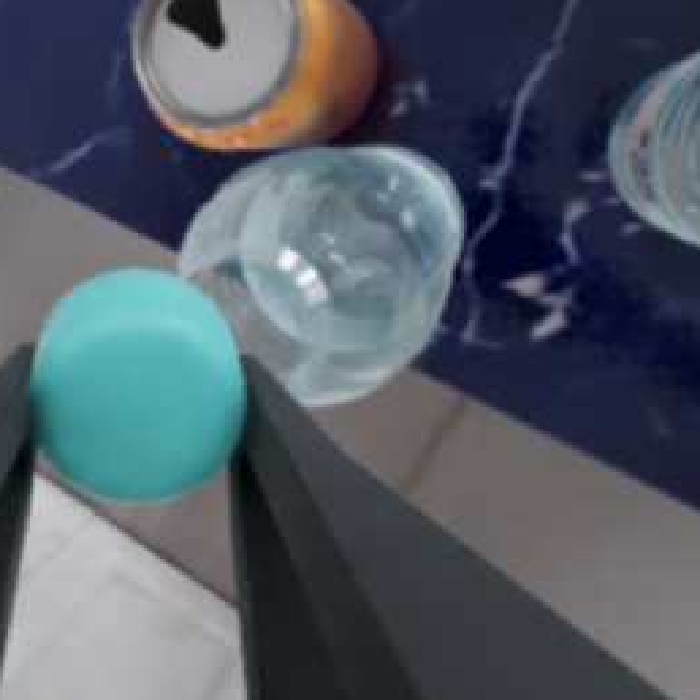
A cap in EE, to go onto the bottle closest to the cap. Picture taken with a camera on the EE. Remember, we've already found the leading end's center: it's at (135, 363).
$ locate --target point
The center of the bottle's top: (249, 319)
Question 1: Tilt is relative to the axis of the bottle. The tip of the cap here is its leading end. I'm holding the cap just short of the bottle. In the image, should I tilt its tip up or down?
Down

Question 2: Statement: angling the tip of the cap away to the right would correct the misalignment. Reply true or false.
true

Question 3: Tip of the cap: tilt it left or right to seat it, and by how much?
Right by 26°
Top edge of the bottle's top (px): (251, 237)
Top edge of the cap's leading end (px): (136, 268)
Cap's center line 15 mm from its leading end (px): (136, 409)
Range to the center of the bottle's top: 14.5 cm
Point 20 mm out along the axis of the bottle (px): (214, 345)
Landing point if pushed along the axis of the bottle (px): (210, 316)
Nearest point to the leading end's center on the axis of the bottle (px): (182, 369)
